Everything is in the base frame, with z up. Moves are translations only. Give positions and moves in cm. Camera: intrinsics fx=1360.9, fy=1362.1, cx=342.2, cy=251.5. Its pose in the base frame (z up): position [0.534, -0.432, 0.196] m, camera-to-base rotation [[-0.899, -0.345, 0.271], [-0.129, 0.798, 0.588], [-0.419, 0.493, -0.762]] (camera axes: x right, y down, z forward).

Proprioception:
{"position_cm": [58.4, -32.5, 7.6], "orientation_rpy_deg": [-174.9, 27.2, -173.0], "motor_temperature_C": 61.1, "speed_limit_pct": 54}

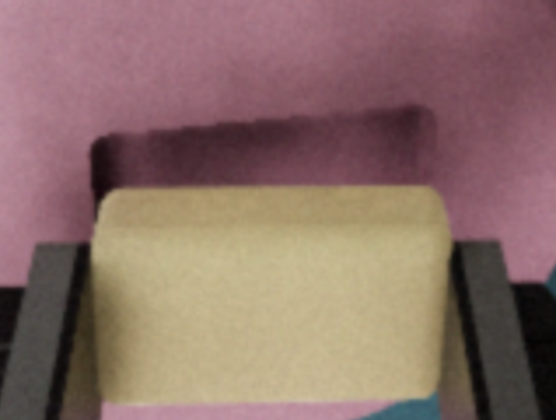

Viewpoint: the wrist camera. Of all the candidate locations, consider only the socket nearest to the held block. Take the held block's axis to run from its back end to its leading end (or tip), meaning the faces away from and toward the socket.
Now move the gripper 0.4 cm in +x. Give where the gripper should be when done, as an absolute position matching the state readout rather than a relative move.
[58.8, -32.5, 7.6]

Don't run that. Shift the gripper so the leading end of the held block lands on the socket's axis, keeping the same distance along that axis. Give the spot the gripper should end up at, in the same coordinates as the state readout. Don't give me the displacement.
[58.4, -32.8, 7.6]
